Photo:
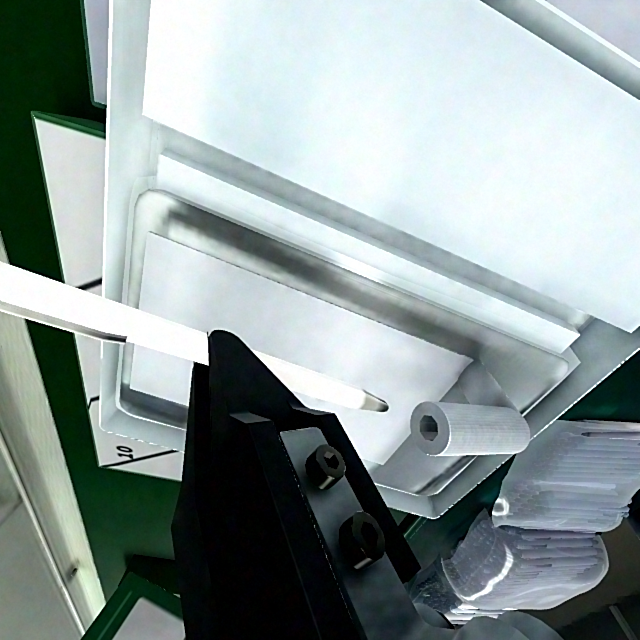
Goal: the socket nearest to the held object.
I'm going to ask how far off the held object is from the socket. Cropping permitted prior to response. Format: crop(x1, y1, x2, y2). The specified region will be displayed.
crop(310, 320, 470, 480)
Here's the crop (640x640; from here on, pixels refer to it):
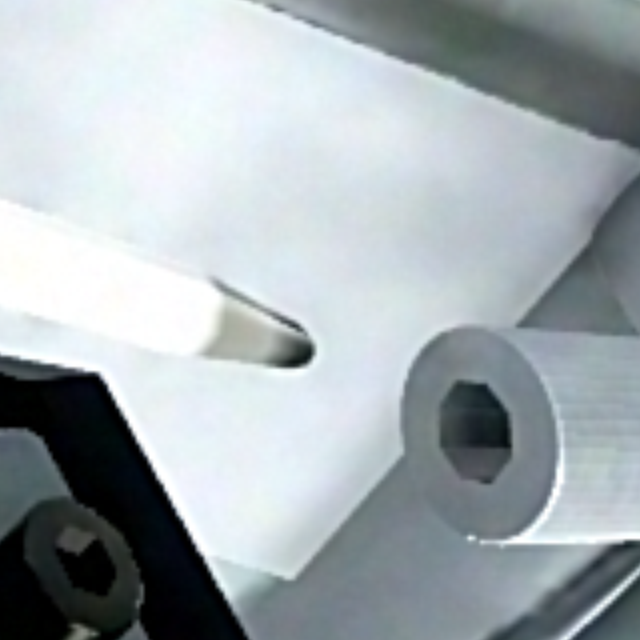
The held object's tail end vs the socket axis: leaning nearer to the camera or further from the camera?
Nearer
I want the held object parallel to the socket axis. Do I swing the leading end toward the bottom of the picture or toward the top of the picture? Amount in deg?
10° up
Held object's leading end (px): [304, 350]
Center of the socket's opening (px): [473, 430]
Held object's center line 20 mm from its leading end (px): [133, 295]
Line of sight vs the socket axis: 43°
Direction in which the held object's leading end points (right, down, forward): [0.81, 0.37, 0.45]
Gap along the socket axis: 20.0 mm
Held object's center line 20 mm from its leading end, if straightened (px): [115, 339]
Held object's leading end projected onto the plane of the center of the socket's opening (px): [465, 360]
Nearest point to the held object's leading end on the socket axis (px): [309, 426]
